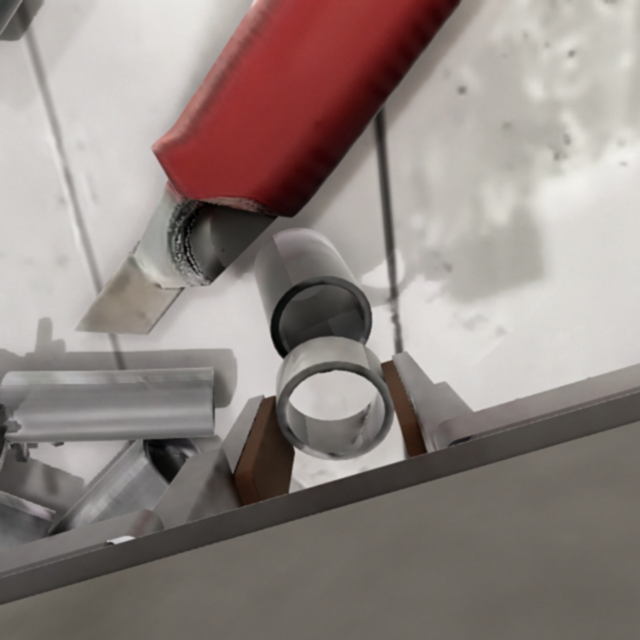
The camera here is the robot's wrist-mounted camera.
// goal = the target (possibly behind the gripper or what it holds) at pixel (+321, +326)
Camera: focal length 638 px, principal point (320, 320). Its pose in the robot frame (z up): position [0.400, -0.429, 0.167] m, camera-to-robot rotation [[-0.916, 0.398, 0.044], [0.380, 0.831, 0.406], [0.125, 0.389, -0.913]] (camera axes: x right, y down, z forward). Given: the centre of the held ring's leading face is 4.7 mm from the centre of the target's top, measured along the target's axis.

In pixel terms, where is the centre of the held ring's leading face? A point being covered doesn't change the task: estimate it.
(331, 382)
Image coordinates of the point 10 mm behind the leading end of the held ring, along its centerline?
(334, 401)
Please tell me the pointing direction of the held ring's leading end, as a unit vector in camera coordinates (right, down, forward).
[-0.05, -0.35, 0.94]
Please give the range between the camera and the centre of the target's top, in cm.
15.4 cm
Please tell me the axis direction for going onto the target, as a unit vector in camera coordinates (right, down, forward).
[-0.12, -0.39, 0.91]
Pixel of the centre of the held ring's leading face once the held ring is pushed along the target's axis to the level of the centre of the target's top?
(328, 373)
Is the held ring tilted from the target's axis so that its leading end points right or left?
Right
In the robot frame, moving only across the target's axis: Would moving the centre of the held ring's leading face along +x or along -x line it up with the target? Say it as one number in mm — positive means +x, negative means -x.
-3
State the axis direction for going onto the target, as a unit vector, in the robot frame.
[0.00, 0.00, -1.00]
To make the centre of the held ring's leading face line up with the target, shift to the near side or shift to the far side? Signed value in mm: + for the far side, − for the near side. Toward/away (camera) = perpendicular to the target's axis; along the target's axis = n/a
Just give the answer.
-13
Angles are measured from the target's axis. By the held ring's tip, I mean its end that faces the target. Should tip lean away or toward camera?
toward
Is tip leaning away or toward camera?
away
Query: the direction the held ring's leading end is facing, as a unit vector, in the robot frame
[-0.05, 0.07, -1.00]
